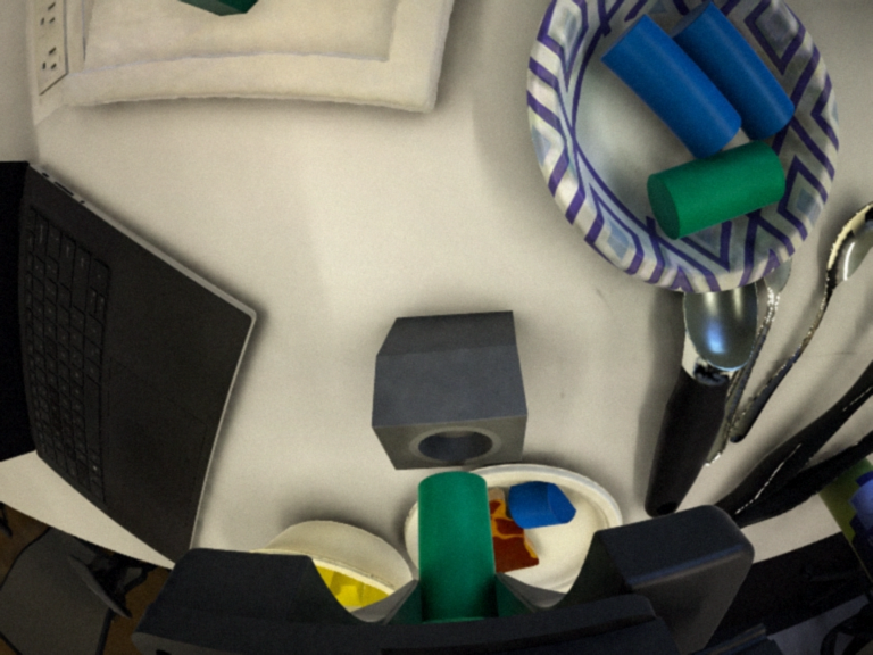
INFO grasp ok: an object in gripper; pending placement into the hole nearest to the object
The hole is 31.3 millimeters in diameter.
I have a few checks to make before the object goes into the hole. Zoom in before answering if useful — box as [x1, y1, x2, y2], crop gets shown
[260, 355, 560, 655]
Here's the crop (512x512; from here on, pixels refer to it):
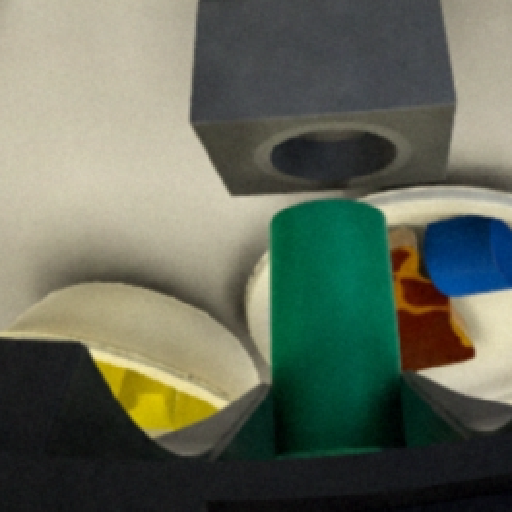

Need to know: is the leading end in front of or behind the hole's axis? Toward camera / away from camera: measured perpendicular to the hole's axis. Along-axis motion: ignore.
Behind

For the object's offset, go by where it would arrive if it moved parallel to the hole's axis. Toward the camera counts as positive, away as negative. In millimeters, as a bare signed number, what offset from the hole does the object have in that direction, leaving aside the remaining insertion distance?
-10.8

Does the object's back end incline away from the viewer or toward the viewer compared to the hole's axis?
Toward

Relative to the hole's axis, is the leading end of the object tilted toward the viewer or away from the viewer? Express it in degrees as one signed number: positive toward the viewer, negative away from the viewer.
-7
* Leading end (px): (327, 224)
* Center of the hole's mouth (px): (333, 156)
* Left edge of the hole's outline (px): (269, 159)
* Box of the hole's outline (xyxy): [269, 129, 397, 180]
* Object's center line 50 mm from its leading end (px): (338, 419)
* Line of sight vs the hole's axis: 66 degrees
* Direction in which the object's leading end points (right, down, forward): [-0.03, -0.69, 0.73]
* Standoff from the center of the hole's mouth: 13.9 mm
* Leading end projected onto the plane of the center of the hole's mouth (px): (325, 173)
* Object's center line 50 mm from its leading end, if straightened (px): (335, 422)
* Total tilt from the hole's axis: 7 degrees
